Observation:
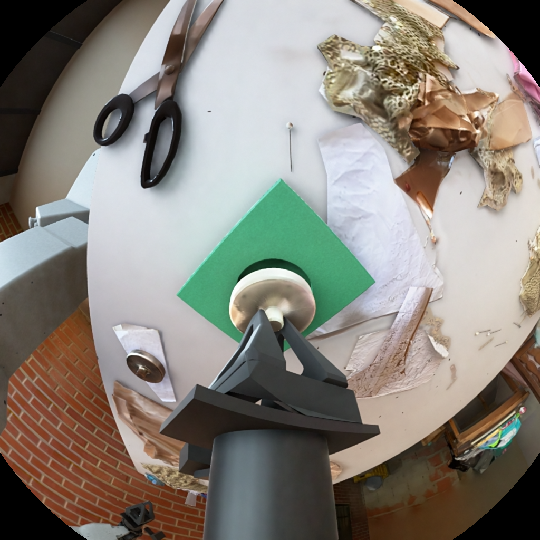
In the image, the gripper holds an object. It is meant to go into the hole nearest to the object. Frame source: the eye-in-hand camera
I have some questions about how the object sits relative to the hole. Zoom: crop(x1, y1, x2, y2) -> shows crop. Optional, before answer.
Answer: crop(210, 210, 340, 340)
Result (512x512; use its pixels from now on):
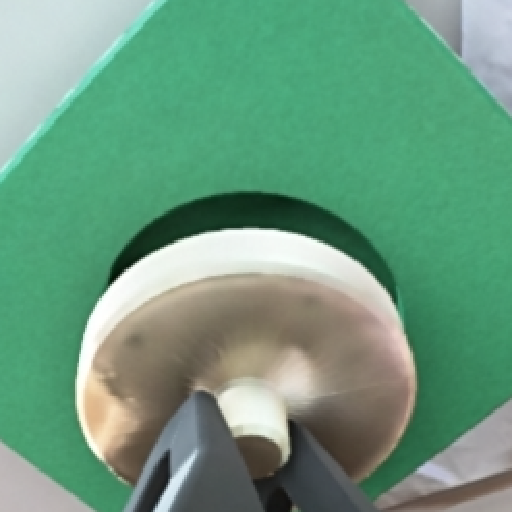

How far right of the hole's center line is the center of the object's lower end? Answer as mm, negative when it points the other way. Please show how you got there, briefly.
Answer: Leading end at (244, 367), hole at (250, 335)
Gap along the axis ≈ 14.6 mm
Pushed straight in, it lands at (247, 332)
Its miss has a component of 3.3 px left
Scale that way ≈ 4.39 px/mm
Offset = 3.3 / 4.39 = 0.8 mm
Final answer: -0.8

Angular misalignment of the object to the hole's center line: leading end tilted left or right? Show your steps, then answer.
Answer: Leading end at (244, 367)
20 mm back along its center line: (248, 430)
If it were straight, that would be at (241, 422)
The difference has a component of 8.4 px right
At about 5.14 px/mm, that's 8.4 / 5.14 = 1.6 mm
Its tail end leans asin(1.6 / 20) = 5° that way, so its leading end points left
Final answer: left

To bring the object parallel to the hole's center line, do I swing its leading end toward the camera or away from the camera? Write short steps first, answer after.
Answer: Leading end at (244, 367)
20 mm back along its center line: (248, 430)
If it were straight, that would be at (241, 422)
The difference has a component of 8.0 px away from the camera
At about 4.09 px/mm, that's 8.0 / 4.09 = 2.0 mm
Its tail end leans asin(2.0 / 20) = 6° that way, so its leading end points toward the camera
Final answer: away

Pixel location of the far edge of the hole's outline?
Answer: (242, 456)

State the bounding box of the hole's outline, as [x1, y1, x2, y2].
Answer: [97, 191, 404, 456]

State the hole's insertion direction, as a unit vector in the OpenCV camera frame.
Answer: [0.04, -0.41, 0.91]

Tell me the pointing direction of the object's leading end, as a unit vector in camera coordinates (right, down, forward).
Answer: [-0.03, -0.50, 0.86]

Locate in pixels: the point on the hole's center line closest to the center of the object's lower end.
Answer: (248, 370)
